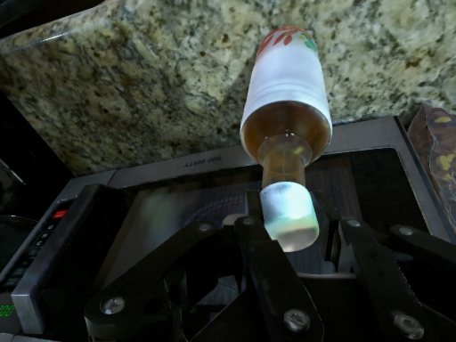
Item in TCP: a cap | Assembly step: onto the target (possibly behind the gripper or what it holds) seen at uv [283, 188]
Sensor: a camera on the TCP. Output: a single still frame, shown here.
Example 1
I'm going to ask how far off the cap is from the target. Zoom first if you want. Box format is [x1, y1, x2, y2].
[220, 150, 340, 270]
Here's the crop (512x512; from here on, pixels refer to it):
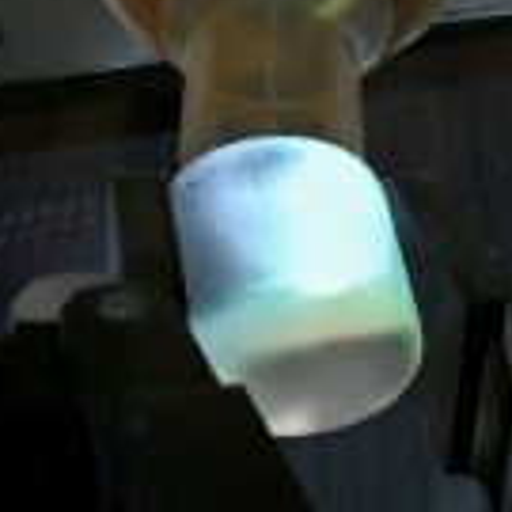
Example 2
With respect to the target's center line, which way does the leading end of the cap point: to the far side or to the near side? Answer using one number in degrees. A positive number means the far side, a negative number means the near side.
+1
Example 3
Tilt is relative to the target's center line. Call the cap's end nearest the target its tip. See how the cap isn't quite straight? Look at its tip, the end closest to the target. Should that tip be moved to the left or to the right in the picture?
Right
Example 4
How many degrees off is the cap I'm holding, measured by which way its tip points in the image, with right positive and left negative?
-7°
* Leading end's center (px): [269, 218]
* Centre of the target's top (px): [270, 165]
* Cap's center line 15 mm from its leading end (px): [283, 308]
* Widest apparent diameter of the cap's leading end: 230 px
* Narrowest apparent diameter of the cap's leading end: 156 px
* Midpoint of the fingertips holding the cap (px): [265, 238]
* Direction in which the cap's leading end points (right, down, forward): [0.03, -0.66, 0.75]
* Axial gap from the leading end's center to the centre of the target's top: 9.6 mm
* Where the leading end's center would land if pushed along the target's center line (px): [270, 166]
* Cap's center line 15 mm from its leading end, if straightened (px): [268, 310]
